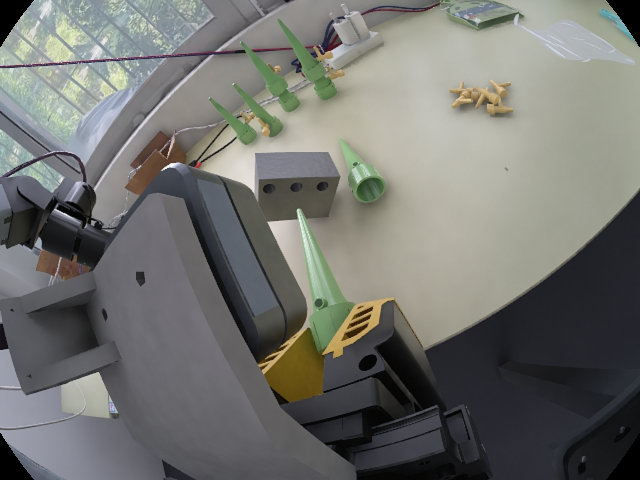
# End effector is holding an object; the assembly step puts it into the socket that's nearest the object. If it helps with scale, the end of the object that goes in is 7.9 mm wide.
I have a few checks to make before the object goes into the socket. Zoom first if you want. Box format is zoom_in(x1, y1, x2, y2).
zoom_in(230, 150, 330, 250)
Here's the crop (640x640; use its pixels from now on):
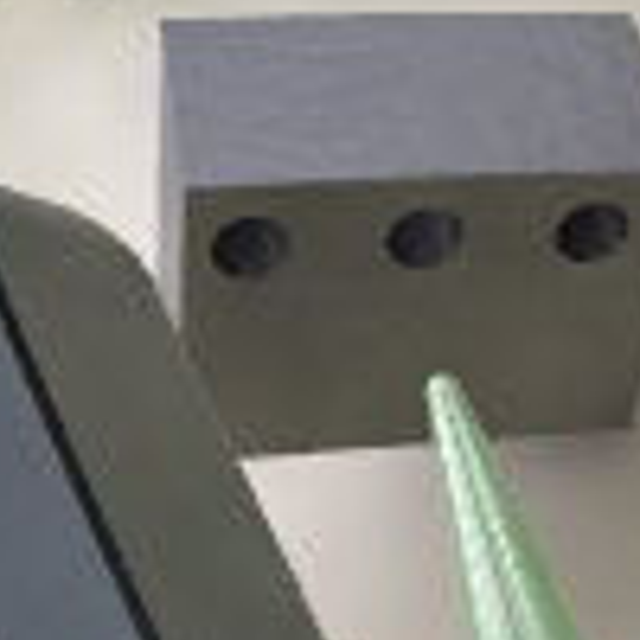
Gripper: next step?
Shift the object 3 mm right and 2 mm away from the camera. Then slide it straight in.
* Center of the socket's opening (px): (425, 239)
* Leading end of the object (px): (439, 379)
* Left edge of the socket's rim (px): (386, 250)
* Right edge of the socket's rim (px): (464, 228)
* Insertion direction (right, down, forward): [-0.25, -0.79, 0.56]
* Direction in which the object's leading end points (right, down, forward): [-0.28, -0.79, 0.55]
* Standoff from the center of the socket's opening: 26 mm
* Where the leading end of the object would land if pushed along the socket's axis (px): (399, 237)
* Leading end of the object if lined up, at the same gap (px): (467, 381)
